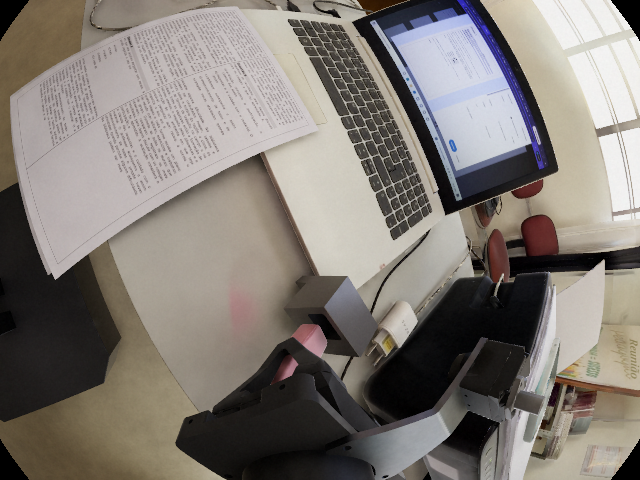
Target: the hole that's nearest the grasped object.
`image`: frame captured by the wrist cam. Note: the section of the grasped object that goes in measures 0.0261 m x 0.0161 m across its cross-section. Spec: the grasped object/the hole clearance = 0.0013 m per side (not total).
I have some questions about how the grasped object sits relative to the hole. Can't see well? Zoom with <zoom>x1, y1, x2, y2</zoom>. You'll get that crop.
<zoom>260, 290, 380, 410</zoom>
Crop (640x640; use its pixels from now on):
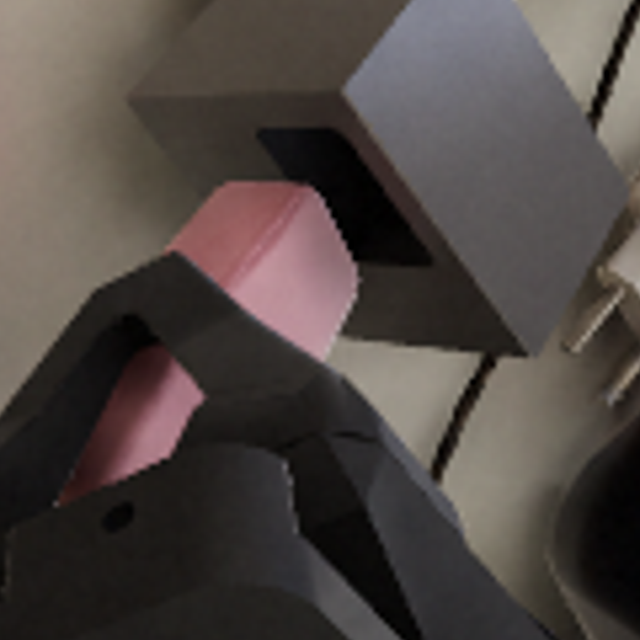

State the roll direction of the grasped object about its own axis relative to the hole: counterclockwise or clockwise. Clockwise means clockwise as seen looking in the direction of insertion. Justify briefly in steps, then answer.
Across its leading end, its midline runs from (255, 220) to (342, 226)
Matched to the hole, that would run from (260, 226) to (337, 219)
So it's rolled about 10° clockwise
Answer: clockwise

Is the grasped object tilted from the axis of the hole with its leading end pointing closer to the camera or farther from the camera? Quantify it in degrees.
farther, 7°

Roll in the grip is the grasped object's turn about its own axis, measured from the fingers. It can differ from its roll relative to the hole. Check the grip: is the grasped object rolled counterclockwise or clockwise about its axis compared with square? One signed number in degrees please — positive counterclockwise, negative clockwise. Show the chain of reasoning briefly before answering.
Across its leading end, its midline runs from (255, 220) to (342, 226)
Square in the fingers, that would run from (259, 226) to (338, 219)
So it's rolled about 10° clockwise
Answer: -10

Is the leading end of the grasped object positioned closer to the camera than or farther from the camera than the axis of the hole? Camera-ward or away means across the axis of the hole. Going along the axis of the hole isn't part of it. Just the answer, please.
farther

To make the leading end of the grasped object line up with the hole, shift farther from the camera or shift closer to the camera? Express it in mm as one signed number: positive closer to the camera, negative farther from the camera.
8.0

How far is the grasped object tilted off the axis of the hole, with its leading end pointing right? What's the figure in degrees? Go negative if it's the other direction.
-4

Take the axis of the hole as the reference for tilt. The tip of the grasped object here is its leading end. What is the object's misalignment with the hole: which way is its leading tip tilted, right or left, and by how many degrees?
Left, 4 degrees

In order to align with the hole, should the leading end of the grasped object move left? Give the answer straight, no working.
no
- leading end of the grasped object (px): (298, 223)
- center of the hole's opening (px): (345, 199)
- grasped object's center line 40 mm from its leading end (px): (164, 431)
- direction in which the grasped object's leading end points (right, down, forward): [0.43, -0.47, 0.77]
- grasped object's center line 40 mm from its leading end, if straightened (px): (137, 427)
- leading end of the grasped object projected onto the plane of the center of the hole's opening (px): (311, 206)
